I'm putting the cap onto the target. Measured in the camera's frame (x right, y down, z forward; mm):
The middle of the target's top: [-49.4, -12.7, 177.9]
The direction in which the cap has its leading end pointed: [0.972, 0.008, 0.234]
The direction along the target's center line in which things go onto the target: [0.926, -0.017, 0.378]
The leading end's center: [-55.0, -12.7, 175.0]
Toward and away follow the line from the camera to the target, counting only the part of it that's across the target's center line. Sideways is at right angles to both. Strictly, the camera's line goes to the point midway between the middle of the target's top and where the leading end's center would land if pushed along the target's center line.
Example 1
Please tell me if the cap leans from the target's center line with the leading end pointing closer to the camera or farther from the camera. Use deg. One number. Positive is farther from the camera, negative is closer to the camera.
-9

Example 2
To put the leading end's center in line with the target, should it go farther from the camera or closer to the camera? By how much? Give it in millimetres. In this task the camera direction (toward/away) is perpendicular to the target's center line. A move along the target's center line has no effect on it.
0.6 mm farther

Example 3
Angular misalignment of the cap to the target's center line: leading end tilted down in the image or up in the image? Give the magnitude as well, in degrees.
1° down

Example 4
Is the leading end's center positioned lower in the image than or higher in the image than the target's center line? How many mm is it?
0.1 mm higher
